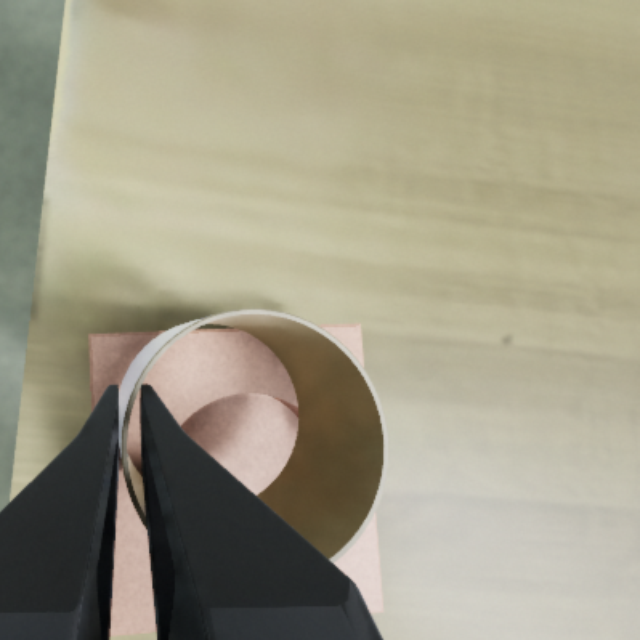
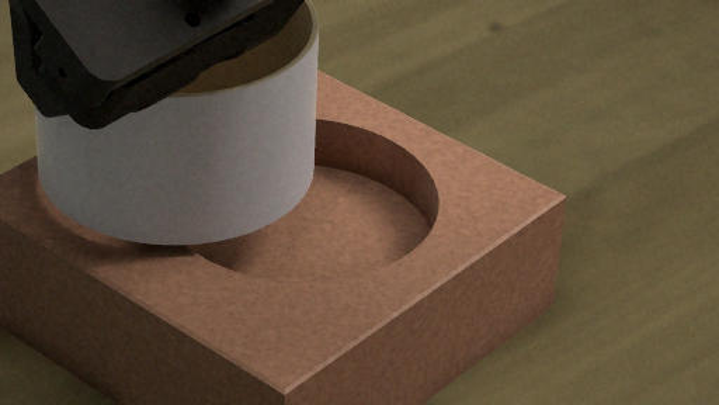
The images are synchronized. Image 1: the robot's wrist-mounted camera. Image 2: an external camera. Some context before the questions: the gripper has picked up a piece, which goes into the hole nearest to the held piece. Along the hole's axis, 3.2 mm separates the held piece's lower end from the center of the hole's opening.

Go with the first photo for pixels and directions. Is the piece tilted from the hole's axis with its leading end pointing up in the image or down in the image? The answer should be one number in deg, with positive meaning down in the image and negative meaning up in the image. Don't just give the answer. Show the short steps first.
Leading end at (210, 414)
30 mm back along its center line: (235, 430)
If it were straight, that would be at (235, 431)
The difference has a component of 1.3 px up in the image
At about 2.99 px/mm, that's 1.3 / 2.99 = 0.4 mm
Its tail end leans asin(0.4 / 30) = 1° that way, so its leading end points down in the image
So: 1
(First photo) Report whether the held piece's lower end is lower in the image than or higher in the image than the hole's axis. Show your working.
Leading end at (210, 414), hole at (251, 488)
Gap along the axis ≈ 3.2 mm
Pushed straight in, it lands at (208, 413)
Its miss has a component of 76.4 px up in the image
Scale that way ≈ 2.37 px/mm
Offset = 76.4 / 2.37 = 32.2 mm
So: higher
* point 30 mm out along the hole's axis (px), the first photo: (285, 523)
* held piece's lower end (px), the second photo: (176, 164)
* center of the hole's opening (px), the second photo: (299, 195)
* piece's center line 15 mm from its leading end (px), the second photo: (176, 120)
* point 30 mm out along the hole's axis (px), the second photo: (302, 108)
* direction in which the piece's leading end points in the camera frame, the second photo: [-0.04, 0.82, 0.57]
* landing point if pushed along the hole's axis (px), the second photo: (176, 172)
